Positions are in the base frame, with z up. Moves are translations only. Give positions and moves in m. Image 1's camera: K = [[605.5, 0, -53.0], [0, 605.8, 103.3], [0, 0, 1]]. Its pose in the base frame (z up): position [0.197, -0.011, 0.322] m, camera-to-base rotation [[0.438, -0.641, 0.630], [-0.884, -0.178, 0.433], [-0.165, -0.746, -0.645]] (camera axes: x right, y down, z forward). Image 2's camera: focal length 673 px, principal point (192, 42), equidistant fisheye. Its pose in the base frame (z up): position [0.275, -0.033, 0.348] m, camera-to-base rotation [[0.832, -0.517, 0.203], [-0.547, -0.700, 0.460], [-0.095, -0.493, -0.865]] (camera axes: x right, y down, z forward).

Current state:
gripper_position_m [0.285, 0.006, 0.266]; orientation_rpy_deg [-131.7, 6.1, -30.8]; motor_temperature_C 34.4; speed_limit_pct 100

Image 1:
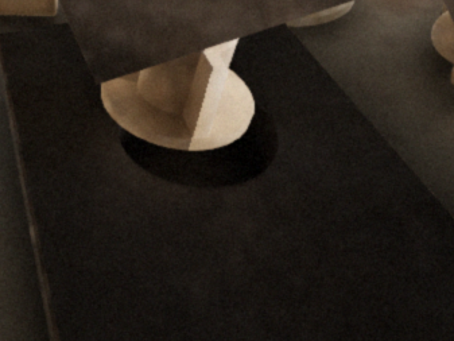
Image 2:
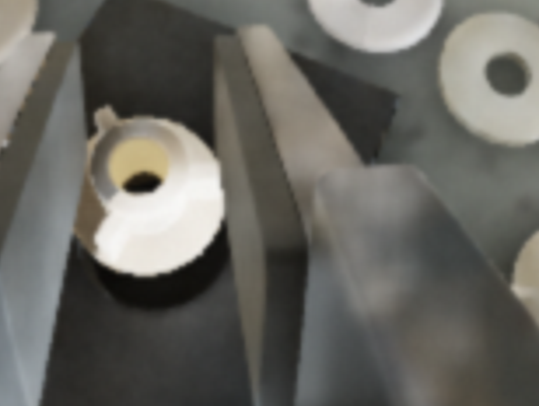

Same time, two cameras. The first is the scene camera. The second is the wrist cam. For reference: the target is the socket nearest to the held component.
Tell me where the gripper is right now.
[0.285, 0.006, 0.266]

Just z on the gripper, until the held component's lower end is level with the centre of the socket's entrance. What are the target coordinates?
[0.285, 0.006, 0.262]
